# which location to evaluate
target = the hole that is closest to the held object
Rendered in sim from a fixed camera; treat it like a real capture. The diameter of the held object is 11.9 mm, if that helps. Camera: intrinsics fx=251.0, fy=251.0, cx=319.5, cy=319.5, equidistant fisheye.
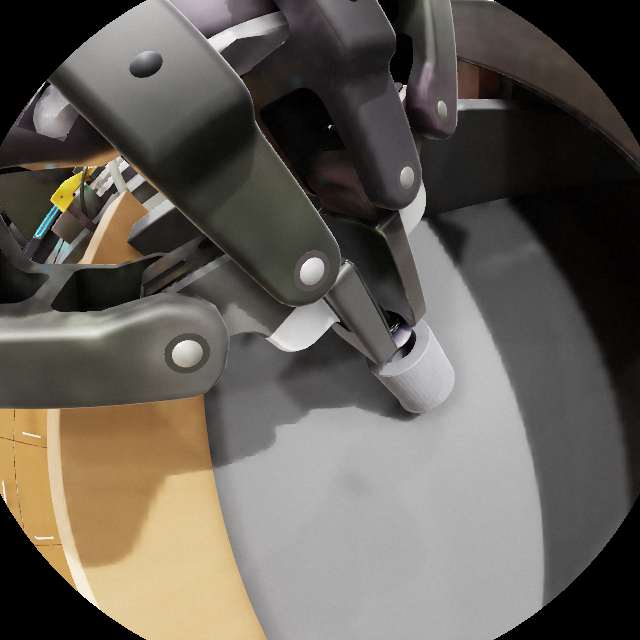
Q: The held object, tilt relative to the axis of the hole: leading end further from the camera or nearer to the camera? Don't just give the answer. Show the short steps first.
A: Leading end at [397, 337]
10 mm back along its center line: [379, 317]
If it were straight, that would be at [381, 316]
The difference has a component of 1.3 px further from the camera
At about 1.91 px/mm, that's 1.3 / 1.91 = 0.7 mm
Its rear end leans asin(0.7 / 10) = 4° that way, so its leading end points nearer to the camera
So: Nearer
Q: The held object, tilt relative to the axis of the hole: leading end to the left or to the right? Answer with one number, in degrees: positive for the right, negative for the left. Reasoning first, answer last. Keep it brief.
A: Leading end at [397, 337]
10 mm back along its center line: [379, 317]
If it were straight, that would be at [381, 316]
The difference has a component of 2.1 px to the left
At about 3.41 px/mm, that's 2.1 / 3.41 = 0.6 mm
Its rear end leans asin(0.6 / 10) = 3° that way, so its leading end points to the right
So: 3
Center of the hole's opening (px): [396, 343]
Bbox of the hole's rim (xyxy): [377, 326, 416, 362]
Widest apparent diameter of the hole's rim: 44 px
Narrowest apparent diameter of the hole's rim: 29 px
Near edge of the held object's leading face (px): [404, 346]
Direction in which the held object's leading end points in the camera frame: [0.69, 0.64, 0.35]
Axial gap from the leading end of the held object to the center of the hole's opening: 2.5 mm
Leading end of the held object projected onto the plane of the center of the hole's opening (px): [401, 342]
